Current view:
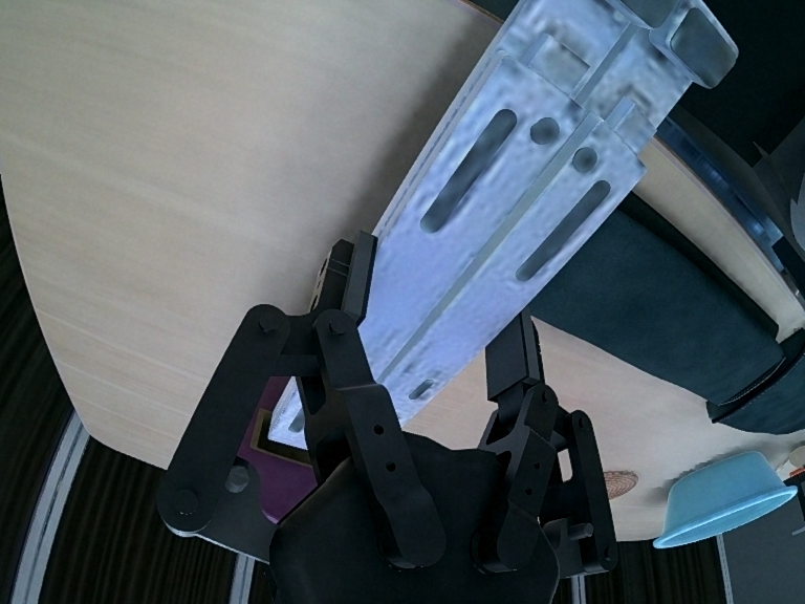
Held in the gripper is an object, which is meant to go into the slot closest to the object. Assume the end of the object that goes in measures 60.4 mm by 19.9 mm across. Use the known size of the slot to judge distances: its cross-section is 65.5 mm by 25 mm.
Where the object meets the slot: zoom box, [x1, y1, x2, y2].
[150, 124, 630, 604]
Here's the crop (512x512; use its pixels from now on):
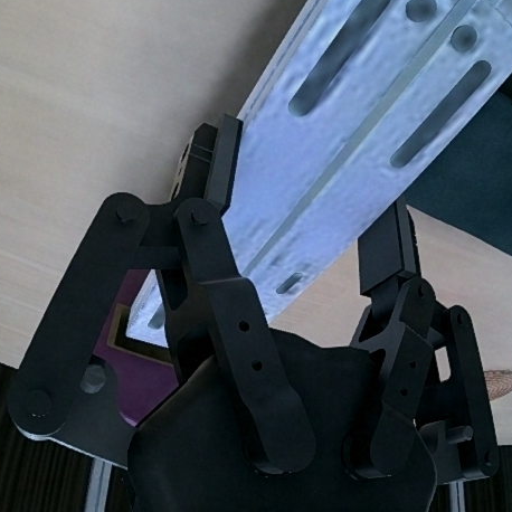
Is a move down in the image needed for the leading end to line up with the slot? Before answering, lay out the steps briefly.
Leading end at [178, 335], slot at [170, 343]
Gap along the axis ≈ 9.9 mm
Pushed straight in, it lands at [172, 341]
Its miss has a component of 2.8 px up in the image
Scale that way ≈ 1.55 px/mm
Offset = 2.8 / 1.55 = 1.8 mm
=> Yes
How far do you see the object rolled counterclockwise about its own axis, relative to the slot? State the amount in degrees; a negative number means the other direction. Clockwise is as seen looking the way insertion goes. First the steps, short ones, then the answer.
Across its leading end, its midline runs from [128, 321] to [226, 348]
Matched to the slot, that would run from [128, 320] to [226, 348]
So it's rolled about 1° counterclockwise
=> +1
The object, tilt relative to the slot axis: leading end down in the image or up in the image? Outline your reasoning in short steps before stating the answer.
Leading end at [178, 335]
50 mm back along its center line: [210, 295]
If it were straight, that would be at [217, 303]
The difference has a component of 6.8 px up in the image
At about 1.8 px/mm, that's 6.8 / 1.8 = 3.8 mm
Its tail end leans asin(3.8 / 50) = 4° that way, so its leading end points down in the image
=> Down
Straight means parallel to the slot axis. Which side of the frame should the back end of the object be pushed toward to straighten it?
Right
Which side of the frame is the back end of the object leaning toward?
Left
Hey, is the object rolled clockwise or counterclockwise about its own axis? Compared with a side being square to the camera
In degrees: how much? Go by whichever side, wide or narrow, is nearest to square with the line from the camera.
Counterclockwise, 27 deg
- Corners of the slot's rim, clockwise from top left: [122, 307], [221, 340], [217, 377], [113, 345]
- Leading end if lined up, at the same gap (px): [176, 338]
